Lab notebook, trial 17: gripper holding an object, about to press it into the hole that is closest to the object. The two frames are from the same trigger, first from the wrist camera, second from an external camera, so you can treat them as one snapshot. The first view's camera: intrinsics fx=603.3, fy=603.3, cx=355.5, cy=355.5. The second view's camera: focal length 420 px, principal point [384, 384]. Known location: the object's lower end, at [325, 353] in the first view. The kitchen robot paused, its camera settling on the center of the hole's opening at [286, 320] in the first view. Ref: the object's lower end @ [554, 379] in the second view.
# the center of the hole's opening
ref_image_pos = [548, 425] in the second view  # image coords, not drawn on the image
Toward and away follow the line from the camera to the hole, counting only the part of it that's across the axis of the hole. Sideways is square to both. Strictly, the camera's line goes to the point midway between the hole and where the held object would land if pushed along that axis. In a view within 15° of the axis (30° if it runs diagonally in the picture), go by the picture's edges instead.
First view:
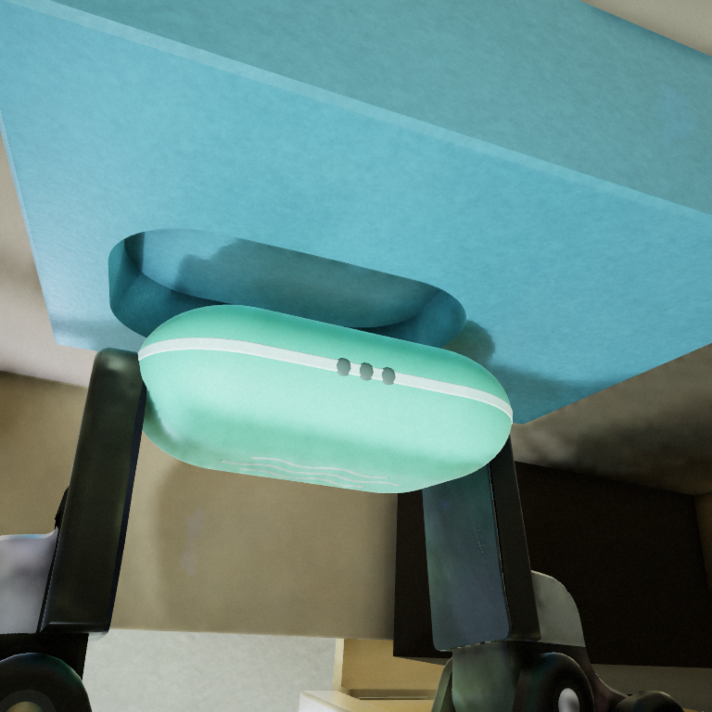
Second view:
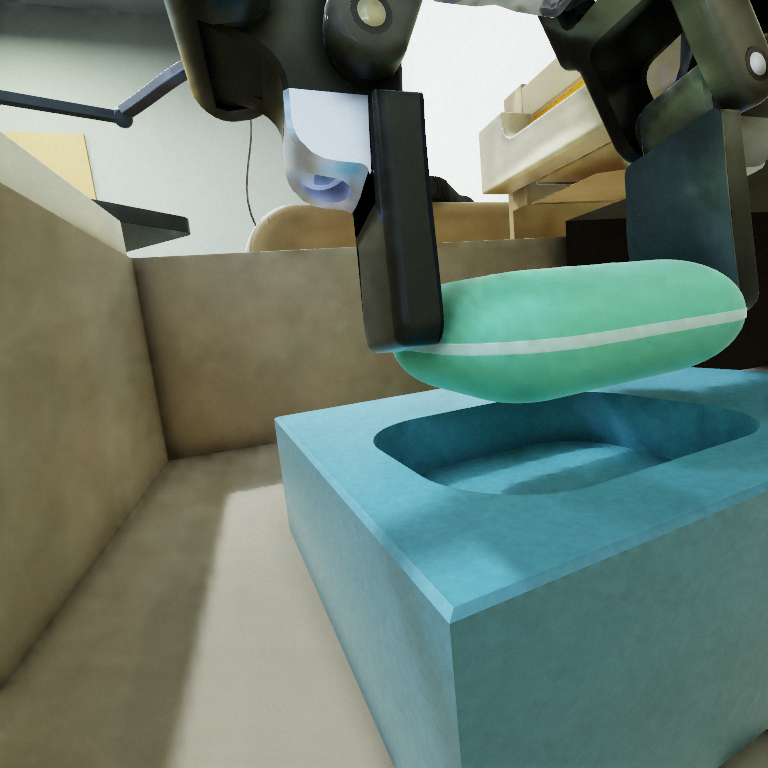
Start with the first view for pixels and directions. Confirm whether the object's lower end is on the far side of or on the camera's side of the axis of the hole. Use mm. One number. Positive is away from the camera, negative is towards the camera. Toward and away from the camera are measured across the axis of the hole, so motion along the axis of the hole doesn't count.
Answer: -3.1
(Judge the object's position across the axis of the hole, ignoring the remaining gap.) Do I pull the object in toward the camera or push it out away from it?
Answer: Push it out away from the camera, 3.1 mm.
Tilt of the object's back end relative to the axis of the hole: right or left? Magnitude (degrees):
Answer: Left, 1 degree
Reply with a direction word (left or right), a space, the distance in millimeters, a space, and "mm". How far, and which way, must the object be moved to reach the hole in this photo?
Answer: left 7.6 mm
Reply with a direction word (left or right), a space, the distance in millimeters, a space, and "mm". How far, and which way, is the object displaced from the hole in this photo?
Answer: right 7.6 mm
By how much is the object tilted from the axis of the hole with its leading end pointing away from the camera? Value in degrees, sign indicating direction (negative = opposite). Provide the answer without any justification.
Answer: -1
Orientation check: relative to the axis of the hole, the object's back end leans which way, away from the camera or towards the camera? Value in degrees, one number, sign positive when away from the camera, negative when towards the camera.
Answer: 1
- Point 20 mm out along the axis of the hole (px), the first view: [274, 424]
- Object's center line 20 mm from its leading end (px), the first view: [313, 465]
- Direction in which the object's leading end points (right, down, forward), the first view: [0.08, -0.93, 0.37]
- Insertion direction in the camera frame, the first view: [0.06, -0.92, 0.39]
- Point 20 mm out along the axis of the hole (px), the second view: [543, 317]
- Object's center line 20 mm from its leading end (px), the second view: [551, 277]
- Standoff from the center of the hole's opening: 7.2 mm
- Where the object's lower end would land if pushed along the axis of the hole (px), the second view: [556, 414]
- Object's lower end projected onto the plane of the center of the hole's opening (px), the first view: [328, 317]
